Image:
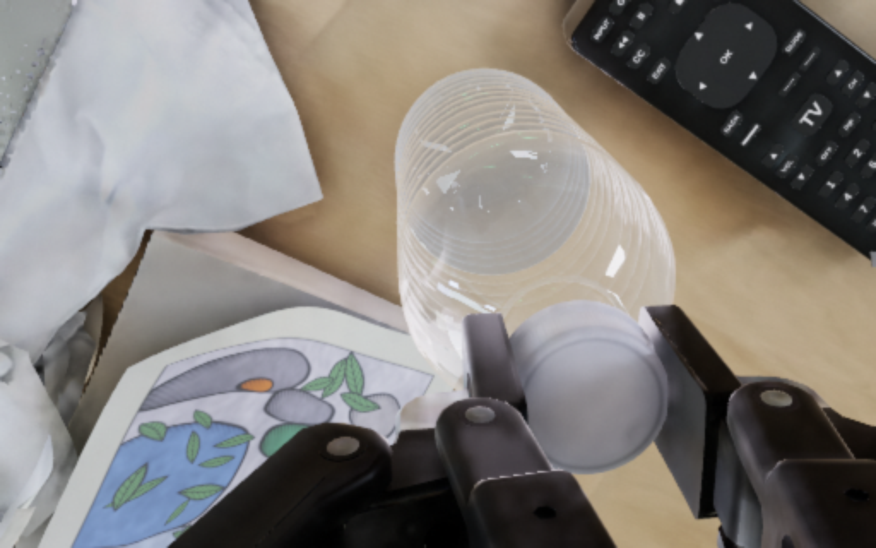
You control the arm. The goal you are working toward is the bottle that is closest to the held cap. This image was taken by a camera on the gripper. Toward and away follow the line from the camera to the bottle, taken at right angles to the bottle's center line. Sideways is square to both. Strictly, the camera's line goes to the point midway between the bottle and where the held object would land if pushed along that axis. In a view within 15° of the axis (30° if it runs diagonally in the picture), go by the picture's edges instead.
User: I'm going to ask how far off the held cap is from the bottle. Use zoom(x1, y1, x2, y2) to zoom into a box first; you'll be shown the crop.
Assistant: zoom(400, 180, 690, 470)
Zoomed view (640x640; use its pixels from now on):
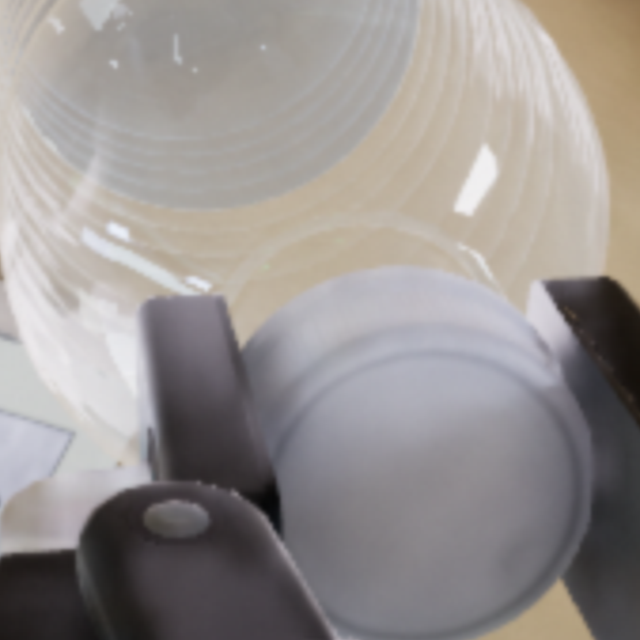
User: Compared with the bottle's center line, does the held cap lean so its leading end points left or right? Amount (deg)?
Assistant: 1 degree left
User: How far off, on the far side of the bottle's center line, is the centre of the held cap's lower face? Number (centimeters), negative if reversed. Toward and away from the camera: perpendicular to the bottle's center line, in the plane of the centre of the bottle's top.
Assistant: -0.01
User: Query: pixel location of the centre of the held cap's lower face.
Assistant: (389, 432)
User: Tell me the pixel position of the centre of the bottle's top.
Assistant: (360, 367)
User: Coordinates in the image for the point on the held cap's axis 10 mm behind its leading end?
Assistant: (414, 487)
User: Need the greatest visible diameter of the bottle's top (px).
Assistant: 323
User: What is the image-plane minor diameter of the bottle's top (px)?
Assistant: 291
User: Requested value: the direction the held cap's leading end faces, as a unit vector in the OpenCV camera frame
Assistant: [-0.05, -0.31, 0.95]
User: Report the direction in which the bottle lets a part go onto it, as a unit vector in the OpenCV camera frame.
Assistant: [-0.04, -0.33, 0.94]
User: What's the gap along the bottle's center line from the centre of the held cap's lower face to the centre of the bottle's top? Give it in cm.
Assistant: 1.34 cm
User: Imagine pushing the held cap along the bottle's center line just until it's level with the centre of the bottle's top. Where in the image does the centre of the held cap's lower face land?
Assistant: (360, 365)
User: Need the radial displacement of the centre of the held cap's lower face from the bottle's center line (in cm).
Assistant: 0.01
